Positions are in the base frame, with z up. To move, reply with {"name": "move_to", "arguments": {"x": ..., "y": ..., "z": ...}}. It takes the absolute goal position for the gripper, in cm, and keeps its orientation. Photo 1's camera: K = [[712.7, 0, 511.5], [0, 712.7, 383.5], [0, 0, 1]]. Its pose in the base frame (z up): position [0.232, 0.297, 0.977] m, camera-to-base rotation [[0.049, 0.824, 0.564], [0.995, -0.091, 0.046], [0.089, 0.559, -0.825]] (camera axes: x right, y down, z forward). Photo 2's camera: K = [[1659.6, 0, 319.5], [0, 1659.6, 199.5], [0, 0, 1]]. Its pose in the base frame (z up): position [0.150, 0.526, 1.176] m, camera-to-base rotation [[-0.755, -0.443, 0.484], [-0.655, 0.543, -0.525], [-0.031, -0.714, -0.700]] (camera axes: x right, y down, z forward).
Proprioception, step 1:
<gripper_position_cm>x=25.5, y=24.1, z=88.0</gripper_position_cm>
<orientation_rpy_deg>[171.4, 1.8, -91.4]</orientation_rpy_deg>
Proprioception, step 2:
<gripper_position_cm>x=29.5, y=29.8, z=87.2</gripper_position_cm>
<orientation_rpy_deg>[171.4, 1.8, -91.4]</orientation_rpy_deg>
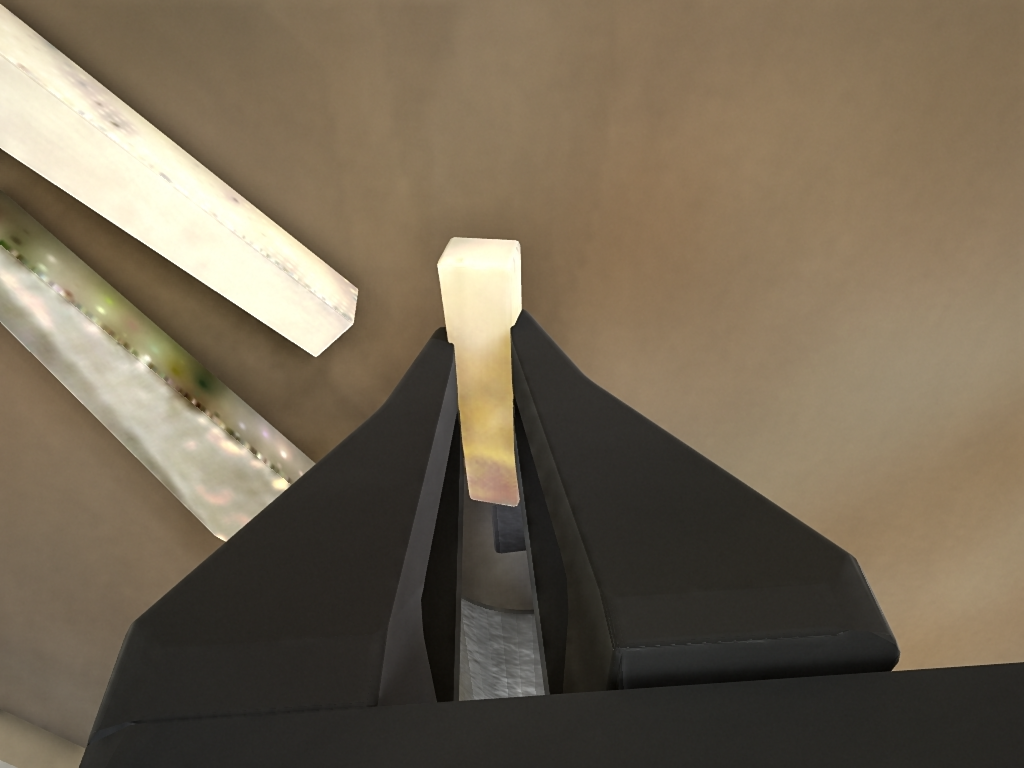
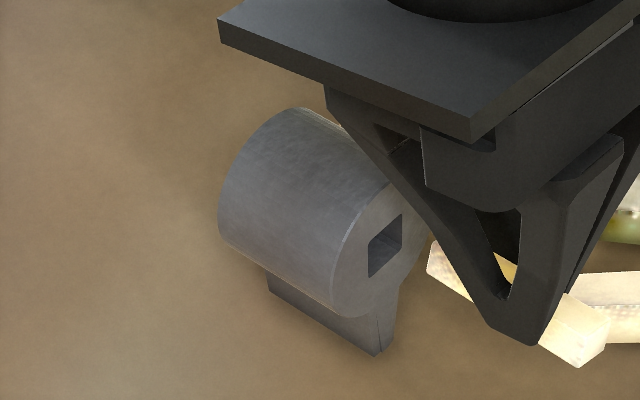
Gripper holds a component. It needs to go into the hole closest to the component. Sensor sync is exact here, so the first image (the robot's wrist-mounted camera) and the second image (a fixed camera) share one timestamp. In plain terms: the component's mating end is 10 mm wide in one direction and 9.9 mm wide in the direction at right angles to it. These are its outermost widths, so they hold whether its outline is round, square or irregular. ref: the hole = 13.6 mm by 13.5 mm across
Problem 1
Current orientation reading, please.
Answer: [171.4, 1.8, -91.4]

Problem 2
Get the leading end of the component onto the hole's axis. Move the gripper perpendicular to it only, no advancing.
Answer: {"name": "move_to", "arguments": {"x": 29.5, "y": 30.3, "z": 86.9}}

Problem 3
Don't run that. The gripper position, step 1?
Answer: x=25.5, y=24.1, z=88.0
